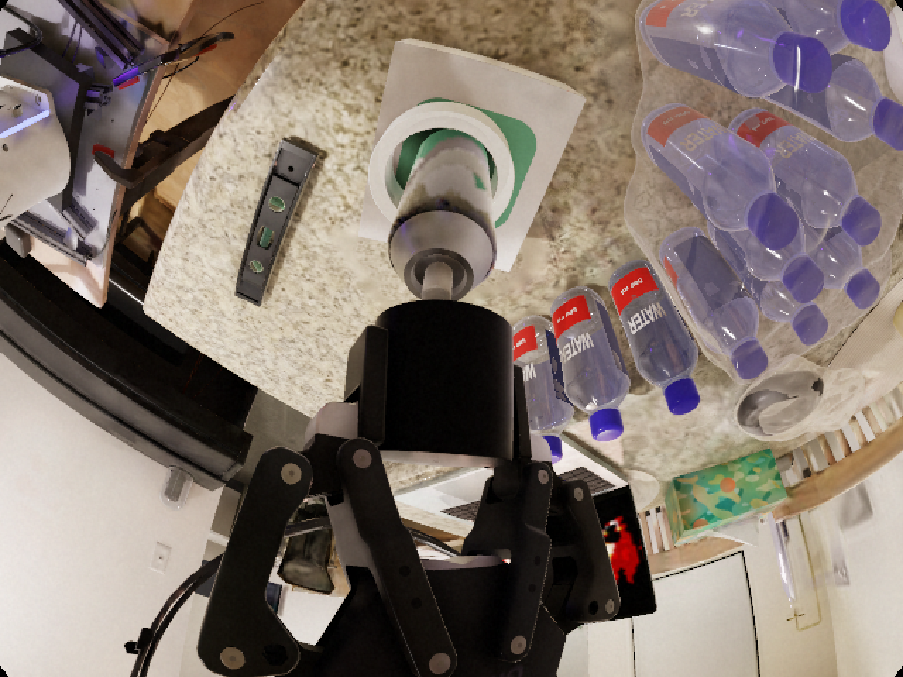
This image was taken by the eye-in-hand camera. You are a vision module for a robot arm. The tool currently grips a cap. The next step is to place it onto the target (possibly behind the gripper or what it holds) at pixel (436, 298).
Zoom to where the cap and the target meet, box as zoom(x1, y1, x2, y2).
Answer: zoom(340, 240, 580, 480)
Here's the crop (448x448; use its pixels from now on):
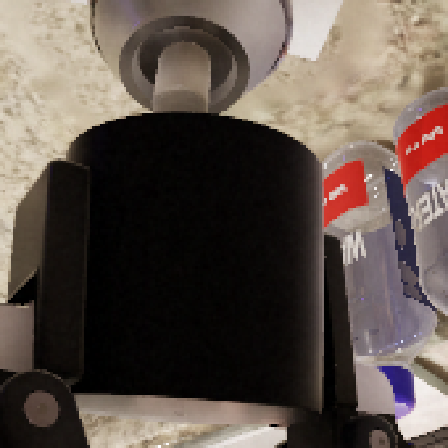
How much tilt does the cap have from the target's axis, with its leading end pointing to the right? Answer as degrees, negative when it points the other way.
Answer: -1.5
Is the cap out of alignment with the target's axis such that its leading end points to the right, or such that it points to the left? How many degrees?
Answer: left, 1.5°
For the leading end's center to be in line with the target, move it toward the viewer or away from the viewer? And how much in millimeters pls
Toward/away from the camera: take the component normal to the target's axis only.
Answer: toward, 3 mm
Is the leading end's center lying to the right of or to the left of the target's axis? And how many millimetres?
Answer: right, 4 mm
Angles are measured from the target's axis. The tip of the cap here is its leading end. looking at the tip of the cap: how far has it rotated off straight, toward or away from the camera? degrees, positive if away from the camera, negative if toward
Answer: -20.2°
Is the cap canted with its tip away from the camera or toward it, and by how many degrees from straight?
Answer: Tip toward the camera, 20.2°
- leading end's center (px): (193, 173)
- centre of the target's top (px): (179, 110)
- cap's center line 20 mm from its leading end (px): (187, 270)
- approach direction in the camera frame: [0.04, -0.72, 0.69]
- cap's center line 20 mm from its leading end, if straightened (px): (186, 252)
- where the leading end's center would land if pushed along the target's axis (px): (197, 121)
